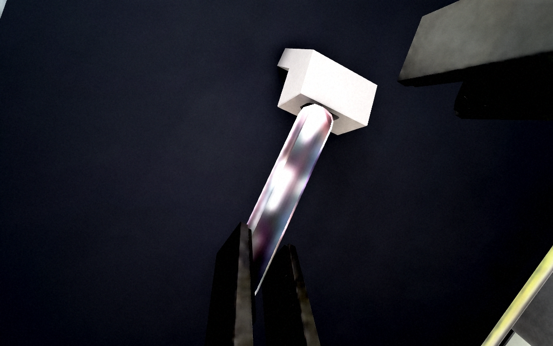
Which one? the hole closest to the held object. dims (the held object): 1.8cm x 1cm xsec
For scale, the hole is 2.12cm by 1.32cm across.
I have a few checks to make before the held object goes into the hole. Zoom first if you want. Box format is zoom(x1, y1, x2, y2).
zoom(220, 30, 430, 240)
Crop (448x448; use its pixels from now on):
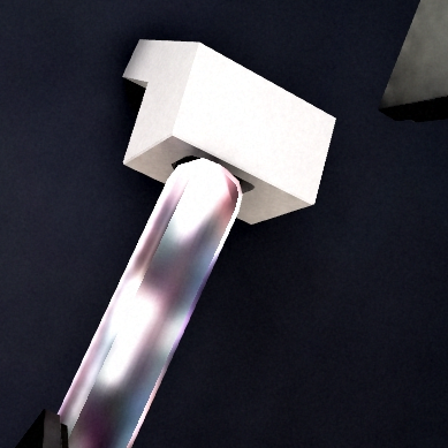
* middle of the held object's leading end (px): [216, 167]
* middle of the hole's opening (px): [212, 176]
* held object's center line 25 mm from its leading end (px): [174, 258]
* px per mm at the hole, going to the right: 3.8
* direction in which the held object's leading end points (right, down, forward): [0.42, -0.90, 0.14]
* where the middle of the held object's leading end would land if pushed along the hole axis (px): [219, 156]

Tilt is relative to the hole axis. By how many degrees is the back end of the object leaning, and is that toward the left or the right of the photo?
9°, toward the left.

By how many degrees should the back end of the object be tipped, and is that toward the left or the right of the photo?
9°, toward the right.

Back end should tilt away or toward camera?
toward

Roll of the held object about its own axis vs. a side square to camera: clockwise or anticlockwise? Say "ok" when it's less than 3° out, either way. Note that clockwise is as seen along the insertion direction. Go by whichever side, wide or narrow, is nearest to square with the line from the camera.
clockwise

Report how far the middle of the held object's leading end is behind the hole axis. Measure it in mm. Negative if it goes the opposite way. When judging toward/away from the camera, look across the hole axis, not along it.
-13.4

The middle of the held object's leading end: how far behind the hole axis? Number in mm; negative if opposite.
-13.4
